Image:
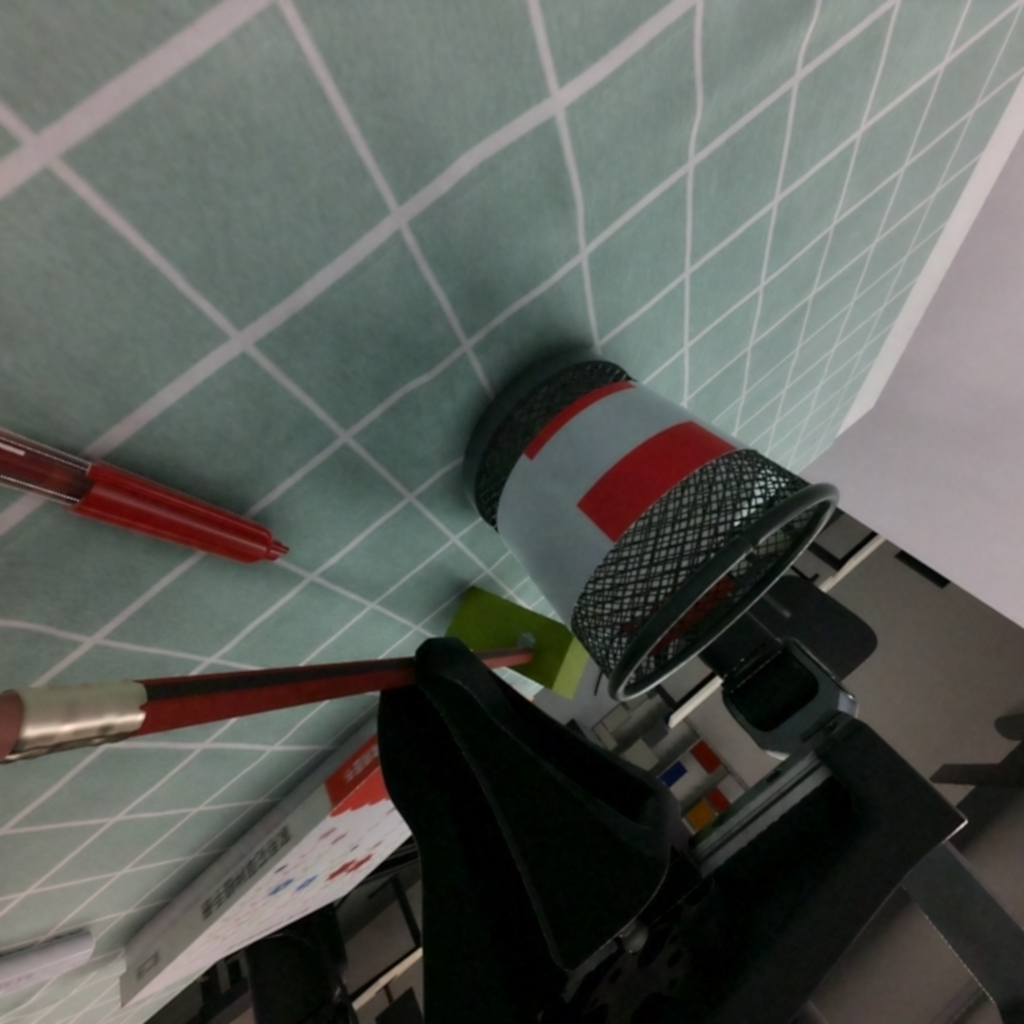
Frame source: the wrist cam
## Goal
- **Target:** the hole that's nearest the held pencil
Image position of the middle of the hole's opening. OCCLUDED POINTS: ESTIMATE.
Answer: (526, 641)

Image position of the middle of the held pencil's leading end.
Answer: (525, 654)

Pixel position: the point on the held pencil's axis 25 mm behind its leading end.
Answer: (506, 657)

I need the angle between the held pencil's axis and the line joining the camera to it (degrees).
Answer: 18.8

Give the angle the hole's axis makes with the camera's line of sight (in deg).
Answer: 20.2

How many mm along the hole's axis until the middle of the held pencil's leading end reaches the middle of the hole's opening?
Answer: 3 mm

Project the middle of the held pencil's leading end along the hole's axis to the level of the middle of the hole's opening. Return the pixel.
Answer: (527, 655)

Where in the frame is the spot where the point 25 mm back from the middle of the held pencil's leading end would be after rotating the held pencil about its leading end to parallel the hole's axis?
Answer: (508, 643)

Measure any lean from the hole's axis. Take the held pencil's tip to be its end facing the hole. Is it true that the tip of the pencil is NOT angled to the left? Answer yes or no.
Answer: yes

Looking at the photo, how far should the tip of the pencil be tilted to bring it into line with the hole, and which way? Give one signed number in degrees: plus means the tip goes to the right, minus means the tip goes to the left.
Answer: -2.6°

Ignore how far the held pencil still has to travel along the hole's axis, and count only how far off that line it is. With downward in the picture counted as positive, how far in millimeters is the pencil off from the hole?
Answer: +7 mm

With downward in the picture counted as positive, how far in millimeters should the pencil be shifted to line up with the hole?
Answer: -7 mm

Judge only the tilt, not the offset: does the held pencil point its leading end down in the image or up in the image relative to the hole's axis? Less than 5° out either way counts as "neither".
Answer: Up

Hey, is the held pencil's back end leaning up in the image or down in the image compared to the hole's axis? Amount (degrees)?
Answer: 12.1° down

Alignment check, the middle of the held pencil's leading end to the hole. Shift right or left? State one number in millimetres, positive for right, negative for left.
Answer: -1
